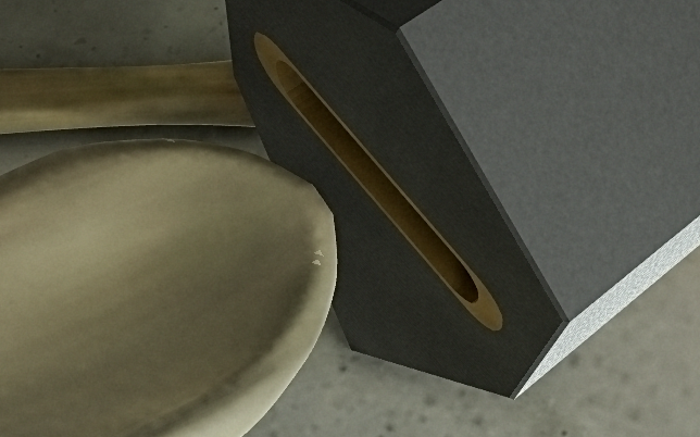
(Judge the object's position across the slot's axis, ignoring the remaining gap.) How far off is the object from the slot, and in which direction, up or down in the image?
2 mm up

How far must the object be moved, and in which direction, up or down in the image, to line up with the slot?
2 mm down

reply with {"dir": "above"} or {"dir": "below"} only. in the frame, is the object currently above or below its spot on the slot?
{"dir": "above"}

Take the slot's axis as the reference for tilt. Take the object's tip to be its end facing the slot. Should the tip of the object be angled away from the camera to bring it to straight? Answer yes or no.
no

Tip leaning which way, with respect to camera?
Away from the camera.

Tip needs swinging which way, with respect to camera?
Toward the camera.

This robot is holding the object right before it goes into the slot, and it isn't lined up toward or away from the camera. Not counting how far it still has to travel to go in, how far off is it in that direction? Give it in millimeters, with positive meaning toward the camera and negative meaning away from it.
+1 mm

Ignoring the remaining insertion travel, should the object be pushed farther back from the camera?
Yes.

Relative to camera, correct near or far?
Far

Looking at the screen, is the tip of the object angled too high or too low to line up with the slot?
Too low

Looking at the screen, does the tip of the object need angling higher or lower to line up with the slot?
Higher

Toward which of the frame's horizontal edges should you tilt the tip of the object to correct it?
Toward the top edge
